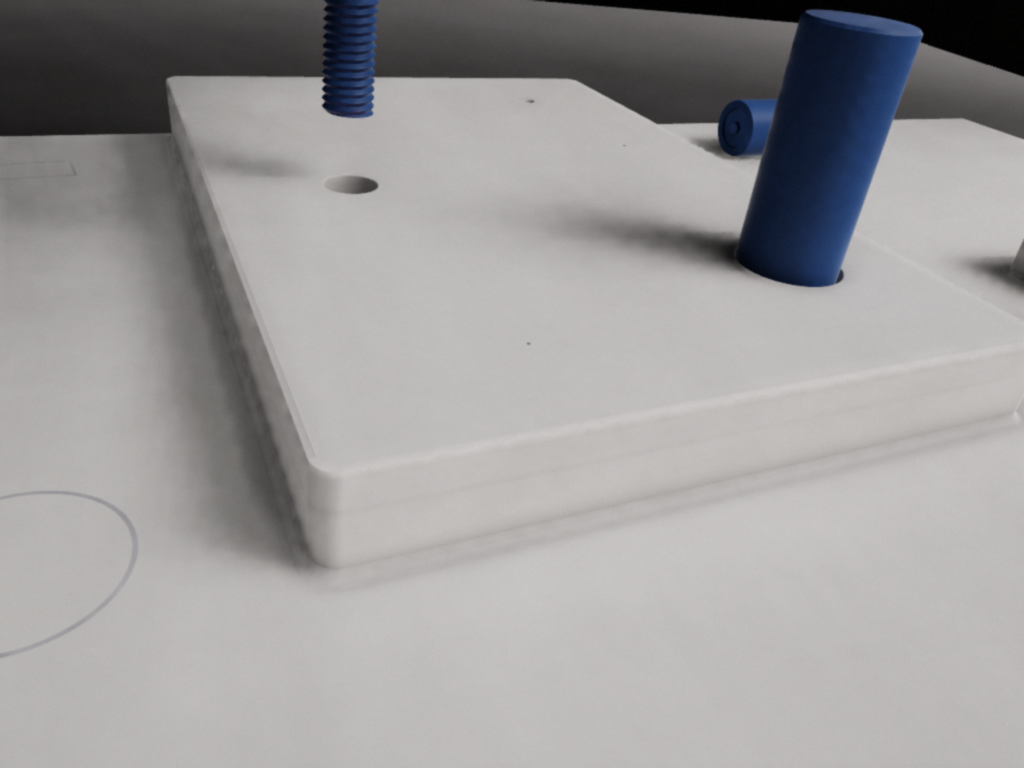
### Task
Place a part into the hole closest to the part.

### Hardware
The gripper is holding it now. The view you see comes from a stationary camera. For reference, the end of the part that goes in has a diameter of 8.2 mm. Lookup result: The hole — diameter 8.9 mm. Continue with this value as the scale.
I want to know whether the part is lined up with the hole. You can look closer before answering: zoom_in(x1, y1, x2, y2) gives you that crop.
zoom_in(230, 0, 560, 330)
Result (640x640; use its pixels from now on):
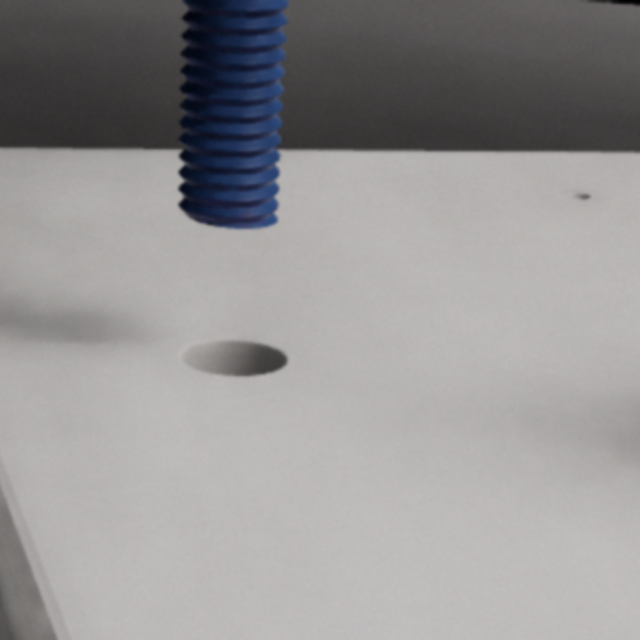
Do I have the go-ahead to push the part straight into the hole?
Yes. It's lined up and straight, so slide it straight in.
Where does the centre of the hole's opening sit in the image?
[233, 356]
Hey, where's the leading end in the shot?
[228, 216]
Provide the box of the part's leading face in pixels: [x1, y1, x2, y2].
[178, 202, 278, 230]
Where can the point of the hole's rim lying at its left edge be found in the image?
[180, 354]
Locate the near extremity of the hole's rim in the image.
[234, 374]
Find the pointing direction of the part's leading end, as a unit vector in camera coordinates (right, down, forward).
[-0.13, 0.84, 0.52]
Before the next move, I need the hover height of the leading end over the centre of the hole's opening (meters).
0.0120 m
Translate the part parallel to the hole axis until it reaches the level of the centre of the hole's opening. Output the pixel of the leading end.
[229, 355]
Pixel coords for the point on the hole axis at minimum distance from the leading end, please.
[233, 217]
